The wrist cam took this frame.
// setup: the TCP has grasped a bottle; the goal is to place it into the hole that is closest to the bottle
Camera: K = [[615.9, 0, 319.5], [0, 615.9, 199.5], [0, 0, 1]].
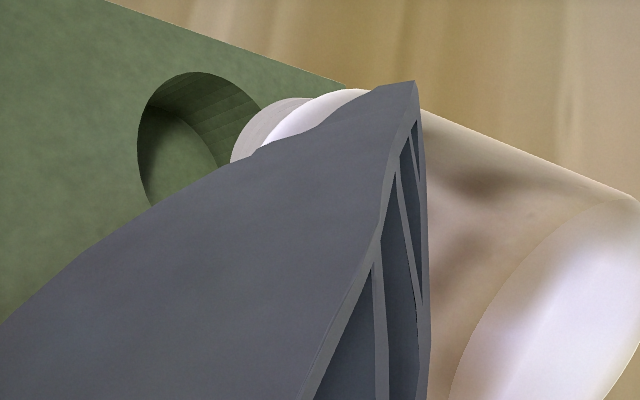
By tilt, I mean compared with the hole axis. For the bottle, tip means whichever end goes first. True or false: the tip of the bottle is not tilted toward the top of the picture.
False
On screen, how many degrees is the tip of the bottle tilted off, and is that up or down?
28.2°, up
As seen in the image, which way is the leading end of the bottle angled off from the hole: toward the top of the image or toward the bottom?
top
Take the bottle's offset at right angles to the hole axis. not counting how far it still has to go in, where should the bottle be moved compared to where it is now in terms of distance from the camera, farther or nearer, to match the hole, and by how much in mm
farther, 1.6 mm
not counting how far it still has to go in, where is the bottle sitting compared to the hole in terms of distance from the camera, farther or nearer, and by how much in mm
nearer, 1.6 mm
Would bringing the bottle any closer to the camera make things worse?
Yes
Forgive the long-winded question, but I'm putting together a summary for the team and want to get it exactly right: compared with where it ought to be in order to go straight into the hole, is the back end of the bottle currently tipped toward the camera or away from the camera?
Toward
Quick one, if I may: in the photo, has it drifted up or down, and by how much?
Down, 2.7 mm
